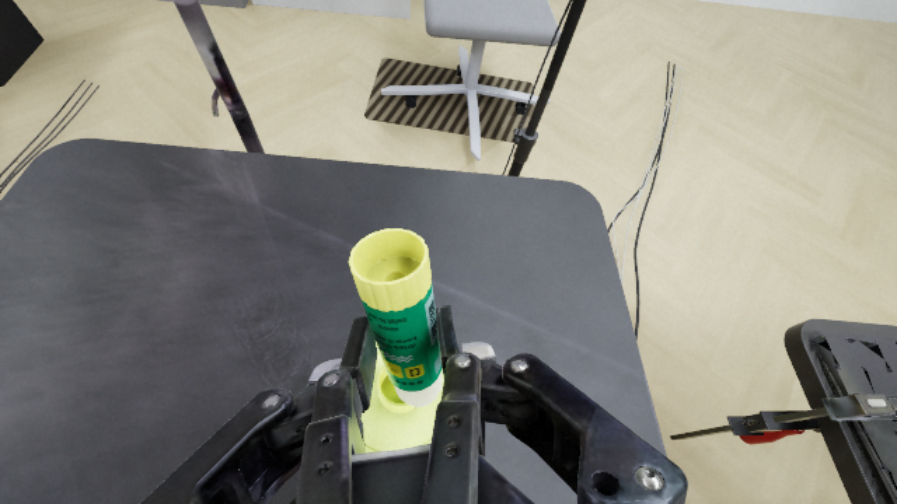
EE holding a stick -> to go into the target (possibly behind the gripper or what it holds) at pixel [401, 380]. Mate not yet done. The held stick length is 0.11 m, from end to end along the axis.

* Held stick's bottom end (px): (419, 386)
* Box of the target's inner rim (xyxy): [379, 358, 423, 403]
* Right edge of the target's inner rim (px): (423, 381)
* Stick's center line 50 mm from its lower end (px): (408, 339)
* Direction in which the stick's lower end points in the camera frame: [0.05, 0.71, 0.71]

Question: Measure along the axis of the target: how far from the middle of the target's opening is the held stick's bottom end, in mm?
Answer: Can't tell exactly when looking along the axis: probably 15 to 41 mm. A side view would help.
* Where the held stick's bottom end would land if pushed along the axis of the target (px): (417, 393)
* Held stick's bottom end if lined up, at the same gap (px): (402, 372)
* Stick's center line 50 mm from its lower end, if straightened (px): (425, 362)

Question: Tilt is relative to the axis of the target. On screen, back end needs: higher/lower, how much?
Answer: Lower, 13°

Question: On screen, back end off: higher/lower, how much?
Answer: Higher, 13°

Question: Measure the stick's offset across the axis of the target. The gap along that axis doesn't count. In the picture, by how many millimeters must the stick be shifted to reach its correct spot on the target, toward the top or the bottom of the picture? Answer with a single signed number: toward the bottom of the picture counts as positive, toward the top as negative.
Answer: -7.3 mm

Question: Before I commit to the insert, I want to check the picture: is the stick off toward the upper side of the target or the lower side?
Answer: It's off toward the lower side in the picture.

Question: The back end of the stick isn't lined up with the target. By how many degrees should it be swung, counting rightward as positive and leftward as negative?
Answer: +10°

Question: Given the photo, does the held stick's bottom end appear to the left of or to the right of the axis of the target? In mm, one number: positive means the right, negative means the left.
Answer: 10.4
